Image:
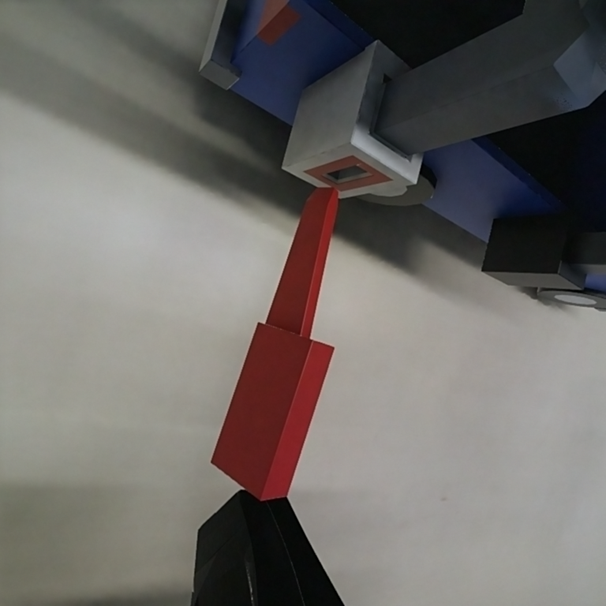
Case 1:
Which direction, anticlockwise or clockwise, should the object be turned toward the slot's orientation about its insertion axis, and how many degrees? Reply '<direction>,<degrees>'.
anticlockwise,16
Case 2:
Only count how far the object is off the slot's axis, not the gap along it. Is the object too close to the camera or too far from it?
Too close
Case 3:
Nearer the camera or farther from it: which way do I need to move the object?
Farther from it.
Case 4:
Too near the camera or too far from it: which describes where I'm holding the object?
Too near the camera.
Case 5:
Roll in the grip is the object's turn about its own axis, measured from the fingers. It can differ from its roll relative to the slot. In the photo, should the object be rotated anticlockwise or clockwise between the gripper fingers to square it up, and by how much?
It should be rotated 16° anticlockwise between the fingers.
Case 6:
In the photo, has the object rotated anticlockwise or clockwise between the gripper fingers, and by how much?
It has rotated 16° clockwise between the fingers.
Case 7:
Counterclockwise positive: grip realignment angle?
+16°
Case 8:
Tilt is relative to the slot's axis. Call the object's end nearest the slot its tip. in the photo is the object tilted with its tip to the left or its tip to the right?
right
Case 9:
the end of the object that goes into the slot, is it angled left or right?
right
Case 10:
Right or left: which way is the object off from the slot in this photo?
It's off to the left.
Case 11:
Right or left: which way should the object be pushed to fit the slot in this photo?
It should be pushed to the right.
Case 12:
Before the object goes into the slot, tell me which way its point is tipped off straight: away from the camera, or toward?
Away
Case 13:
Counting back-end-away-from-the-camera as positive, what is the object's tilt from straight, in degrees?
-2 degrees
